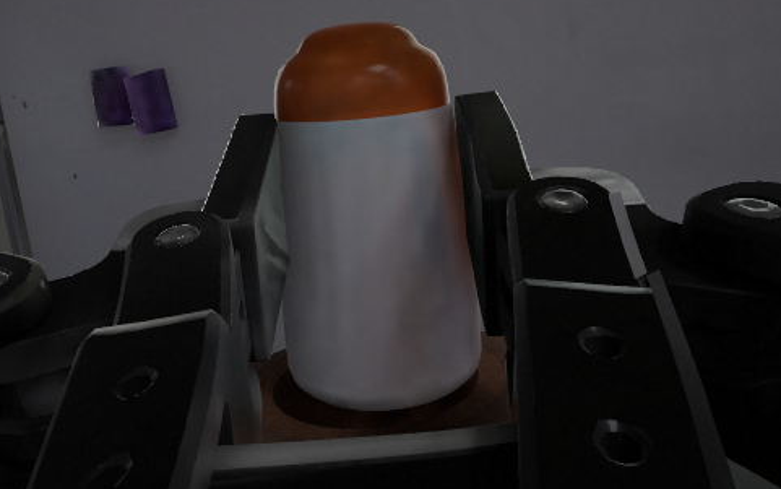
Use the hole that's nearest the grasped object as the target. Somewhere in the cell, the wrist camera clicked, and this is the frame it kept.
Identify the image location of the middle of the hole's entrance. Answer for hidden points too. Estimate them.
[374, 378]
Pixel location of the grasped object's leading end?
[385, 370]
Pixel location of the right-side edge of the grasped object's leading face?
[475, 362]
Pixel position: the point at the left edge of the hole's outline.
[272, 389]
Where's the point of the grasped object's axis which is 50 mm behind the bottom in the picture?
[359, 89]
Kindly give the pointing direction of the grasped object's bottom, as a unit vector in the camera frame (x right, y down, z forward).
[0.10, 0.97, 0.21]
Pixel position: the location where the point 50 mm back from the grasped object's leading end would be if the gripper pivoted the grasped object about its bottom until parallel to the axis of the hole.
[354, 89]
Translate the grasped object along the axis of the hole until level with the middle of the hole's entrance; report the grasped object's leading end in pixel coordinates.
[387, 388]
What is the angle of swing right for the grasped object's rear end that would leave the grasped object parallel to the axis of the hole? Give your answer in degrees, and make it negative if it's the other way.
-1
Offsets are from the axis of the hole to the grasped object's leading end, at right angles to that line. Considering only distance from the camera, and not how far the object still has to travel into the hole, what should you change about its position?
Move it farther from the camera
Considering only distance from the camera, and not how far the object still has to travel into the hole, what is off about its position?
It is too close to the camera
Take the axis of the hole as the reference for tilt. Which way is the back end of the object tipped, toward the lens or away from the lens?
Toward the lens
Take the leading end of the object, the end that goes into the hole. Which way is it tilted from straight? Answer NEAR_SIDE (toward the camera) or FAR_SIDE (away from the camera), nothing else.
FAR_SIDE
